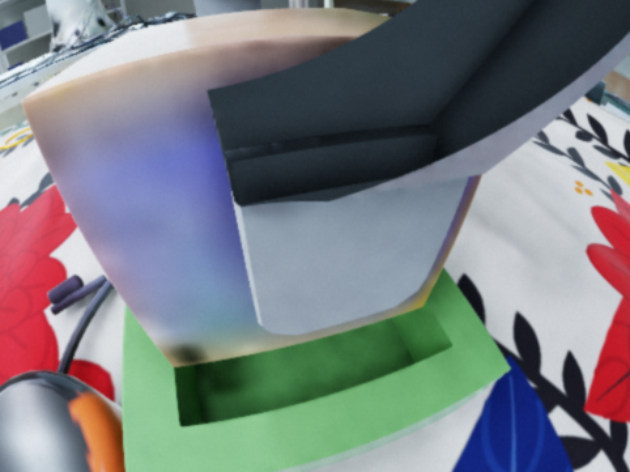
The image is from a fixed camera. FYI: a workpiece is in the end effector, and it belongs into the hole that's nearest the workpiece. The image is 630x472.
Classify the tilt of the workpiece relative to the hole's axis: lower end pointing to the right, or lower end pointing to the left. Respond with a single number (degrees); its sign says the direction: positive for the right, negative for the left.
0
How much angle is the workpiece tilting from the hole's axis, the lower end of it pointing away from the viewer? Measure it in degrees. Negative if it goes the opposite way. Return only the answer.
0
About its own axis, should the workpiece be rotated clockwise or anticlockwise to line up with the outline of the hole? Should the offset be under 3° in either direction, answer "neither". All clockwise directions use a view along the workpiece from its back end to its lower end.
neither
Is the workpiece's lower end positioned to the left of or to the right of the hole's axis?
Left
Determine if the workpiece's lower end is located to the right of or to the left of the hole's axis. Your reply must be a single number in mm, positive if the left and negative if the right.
3
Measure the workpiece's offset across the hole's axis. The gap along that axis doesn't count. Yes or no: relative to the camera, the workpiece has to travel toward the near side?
Yes
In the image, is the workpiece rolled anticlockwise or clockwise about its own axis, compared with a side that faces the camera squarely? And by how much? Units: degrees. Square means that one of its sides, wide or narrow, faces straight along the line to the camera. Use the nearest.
Anticlockwise, 10°
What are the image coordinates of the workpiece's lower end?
[276, 247]
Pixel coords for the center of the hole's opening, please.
[289, 281]
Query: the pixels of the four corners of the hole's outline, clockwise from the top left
[169, 228], [350, 191], [453, 346], [180, 427]
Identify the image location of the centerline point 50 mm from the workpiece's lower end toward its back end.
[262, 56]
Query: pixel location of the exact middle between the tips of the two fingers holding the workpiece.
[263, 141]
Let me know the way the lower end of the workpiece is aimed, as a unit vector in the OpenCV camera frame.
[0.06, 0.73, 0.68]
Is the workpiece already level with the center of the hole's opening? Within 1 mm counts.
No
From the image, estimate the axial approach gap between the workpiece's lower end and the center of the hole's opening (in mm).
3 mm
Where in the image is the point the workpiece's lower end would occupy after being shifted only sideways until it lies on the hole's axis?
[289, 274]
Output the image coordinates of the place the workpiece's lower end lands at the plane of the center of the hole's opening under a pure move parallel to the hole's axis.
[276, 255]
